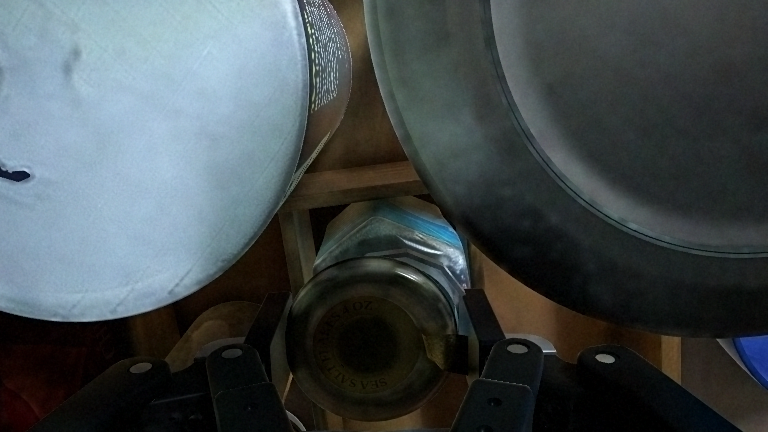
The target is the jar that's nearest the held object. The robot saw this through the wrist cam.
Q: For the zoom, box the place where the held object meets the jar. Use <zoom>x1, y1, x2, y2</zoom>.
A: <zoom>190, 112, 510, 432</zoom>
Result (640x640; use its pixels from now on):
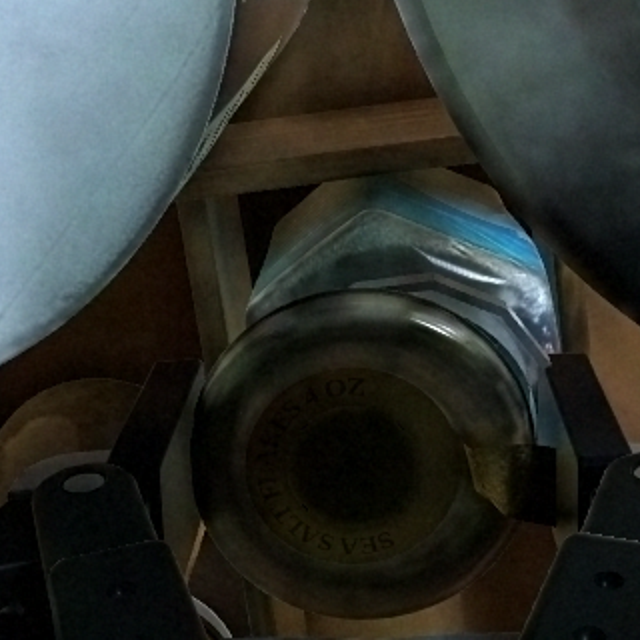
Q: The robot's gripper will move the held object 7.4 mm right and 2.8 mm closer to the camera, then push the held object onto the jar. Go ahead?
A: Yes. It's already straight, so go ahead.
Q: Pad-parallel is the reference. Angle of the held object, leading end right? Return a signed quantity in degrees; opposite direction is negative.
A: 0
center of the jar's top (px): (413, 422)
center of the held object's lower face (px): (362, 449)
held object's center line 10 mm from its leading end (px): (362, 482)
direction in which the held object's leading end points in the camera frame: [-0.01, -0.25, 0.97]
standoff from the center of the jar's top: 3.0 mm
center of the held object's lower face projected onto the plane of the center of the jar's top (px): (363, 440)
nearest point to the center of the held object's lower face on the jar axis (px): (413, 431)
